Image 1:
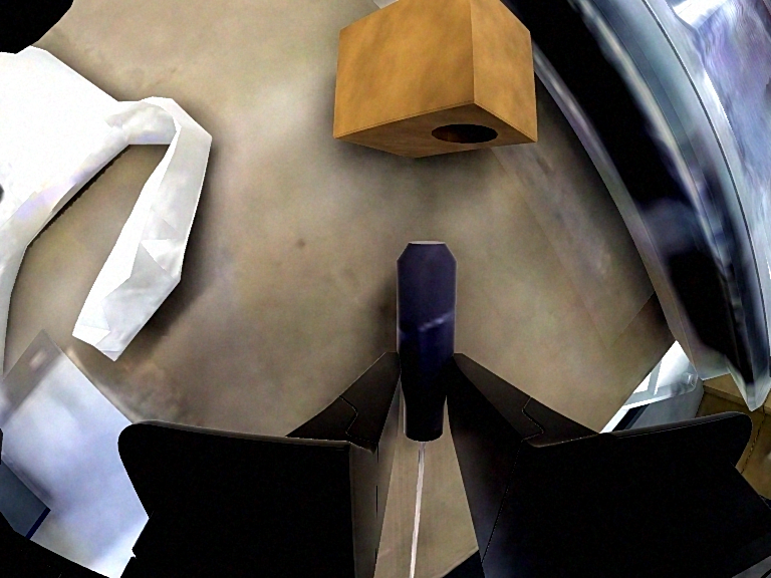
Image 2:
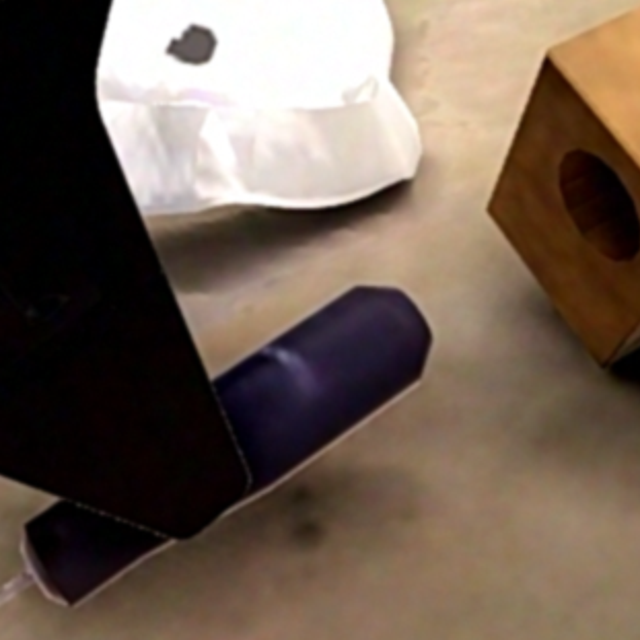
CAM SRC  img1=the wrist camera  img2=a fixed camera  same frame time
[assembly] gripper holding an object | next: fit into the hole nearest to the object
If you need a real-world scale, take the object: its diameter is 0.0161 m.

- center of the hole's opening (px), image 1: (464, 134)
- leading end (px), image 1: (427, 242)
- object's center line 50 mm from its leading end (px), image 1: (423, 414)
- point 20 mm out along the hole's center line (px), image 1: (463, 211)
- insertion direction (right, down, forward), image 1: [0.03, -0.99, -0.10]
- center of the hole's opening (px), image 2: (598, 206)
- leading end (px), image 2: (411, 316)
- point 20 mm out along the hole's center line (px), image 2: (477, 269)
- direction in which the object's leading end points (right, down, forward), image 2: [0.82, -0.50, 0.29]
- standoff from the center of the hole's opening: 28 mm
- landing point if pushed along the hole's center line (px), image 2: (572, 231)
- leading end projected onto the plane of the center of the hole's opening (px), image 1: (429, 138)
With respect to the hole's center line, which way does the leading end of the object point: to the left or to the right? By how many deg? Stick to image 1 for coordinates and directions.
left, 1.0°
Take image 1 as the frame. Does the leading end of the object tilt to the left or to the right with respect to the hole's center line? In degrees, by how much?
left, 1.0°
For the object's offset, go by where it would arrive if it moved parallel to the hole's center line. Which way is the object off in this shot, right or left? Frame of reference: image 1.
It's off to the left.
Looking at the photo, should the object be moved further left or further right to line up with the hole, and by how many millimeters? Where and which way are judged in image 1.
Further right, 9 mm
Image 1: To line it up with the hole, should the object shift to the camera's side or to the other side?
the camera's side
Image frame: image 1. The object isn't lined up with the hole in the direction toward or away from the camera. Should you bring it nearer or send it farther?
Nearer
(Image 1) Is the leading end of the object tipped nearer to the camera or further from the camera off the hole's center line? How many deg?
nearer, 6.2°
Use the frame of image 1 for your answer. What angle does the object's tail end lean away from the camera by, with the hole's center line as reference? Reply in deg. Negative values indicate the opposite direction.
6.2
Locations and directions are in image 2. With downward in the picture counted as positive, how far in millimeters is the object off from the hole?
+1 mm
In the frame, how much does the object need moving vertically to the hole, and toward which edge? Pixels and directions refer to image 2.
1 mm, toward the top edge
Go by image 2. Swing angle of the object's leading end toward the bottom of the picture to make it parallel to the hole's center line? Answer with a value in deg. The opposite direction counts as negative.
6.2
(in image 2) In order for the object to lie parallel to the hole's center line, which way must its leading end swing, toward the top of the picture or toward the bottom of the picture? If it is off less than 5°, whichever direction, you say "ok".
down
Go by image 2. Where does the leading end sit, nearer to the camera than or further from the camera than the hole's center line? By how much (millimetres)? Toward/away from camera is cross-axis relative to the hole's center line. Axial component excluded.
further, 10 mm
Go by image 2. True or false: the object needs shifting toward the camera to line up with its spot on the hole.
True
